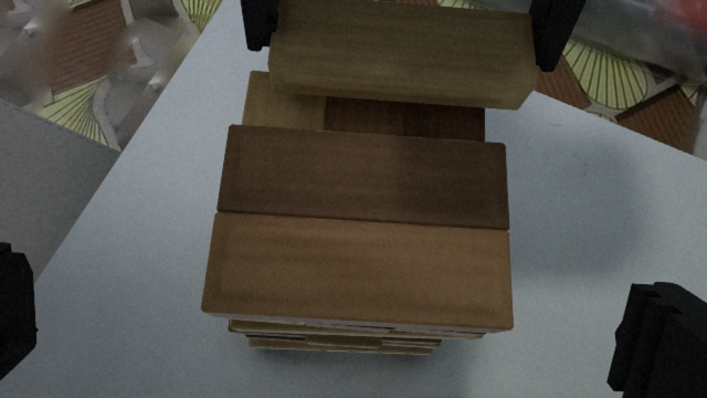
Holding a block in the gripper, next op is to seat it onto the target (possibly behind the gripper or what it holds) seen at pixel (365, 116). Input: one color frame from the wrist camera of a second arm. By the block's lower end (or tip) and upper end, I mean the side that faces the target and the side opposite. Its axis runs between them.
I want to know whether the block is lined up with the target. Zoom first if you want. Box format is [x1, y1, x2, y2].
[210, 0, 580, 370]
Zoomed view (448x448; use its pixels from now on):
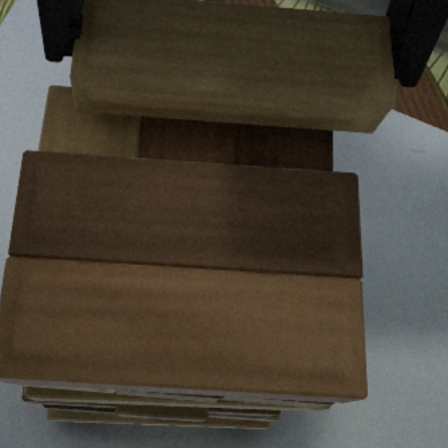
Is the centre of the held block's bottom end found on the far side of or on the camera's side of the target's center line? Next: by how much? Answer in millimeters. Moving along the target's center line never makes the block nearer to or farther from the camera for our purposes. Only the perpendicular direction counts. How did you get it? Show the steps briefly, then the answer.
Lower end at (227, 81), target at (188, 141)
Gap along the axis ≈ 2.7 mm
Pushed straight on, it lands at (225, 87)
Its miss has a component of 59.3 px away from the camera
Scale that way ≈ 3.85 px/mm
Offset = 59.3 / 3.85 = 15.4 mm
=> far side, 15.4 mm
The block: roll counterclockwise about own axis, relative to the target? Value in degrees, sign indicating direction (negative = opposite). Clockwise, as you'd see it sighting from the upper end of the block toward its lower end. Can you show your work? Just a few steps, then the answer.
Across its lower end, its midline runs from (80, 69) to (370, 92)
Matched to the target, that would run from (80, 68) to (371, 93)
So it's rolled about 1° counterclockwise
=> +1
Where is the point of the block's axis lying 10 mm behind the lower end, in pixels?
(233, 54)
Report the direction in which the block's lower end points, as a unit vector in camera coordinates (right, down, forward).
[-0.06, 0.32, 0.95]
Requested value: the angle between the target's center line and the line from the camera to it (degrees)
28 degrees
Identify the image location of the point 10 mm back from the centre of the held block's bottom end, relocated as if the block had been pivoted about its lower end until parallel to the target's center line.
(233, 54)
